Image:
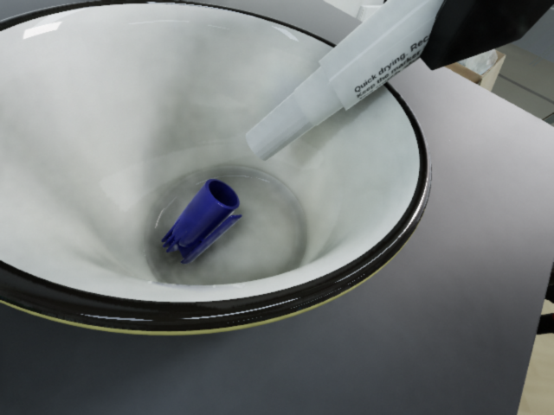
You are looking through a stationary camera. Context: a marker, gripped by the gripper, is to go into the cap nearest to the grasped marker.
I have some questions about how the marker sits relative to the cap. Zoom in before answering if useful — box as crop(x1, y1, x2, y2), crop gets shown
crop(160, 0, 390, 230)
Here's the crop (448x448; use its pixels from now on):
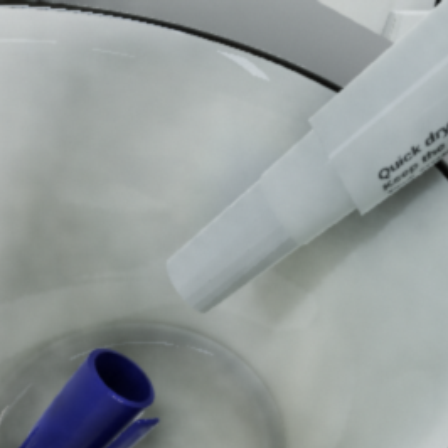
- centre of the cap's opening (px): [123, 376]
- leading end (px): [189, 285]
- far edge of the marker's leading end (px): [198, 276]
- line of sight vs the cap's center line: 59 degrees
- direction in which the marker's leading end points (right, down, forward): [-0.77, 0.43, 0.48]
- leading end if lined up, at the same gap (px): [196, 296]
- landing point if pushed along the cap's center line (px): [119, 365]
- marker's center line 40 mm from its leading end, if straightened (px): [369, 80]

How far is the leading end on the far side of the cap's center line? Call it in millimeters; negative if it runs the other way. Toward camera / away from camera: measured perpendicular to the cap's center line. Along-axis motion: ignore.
2

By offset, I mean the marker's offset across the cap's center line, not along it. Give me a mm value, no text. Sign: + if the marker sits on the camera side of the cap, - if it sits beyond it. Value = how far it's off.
-2

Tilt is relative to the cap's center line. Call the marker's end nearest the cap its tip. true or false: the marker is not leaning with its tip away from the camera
false

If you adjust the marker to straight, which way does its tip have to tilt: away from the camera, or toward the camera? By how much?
Toward the camera, 8 degrees

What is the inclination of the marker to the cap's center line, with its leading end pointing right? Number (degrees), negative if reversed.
-9

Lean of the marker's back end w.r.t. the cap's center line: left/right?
right
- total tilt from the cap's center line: 12 degrees
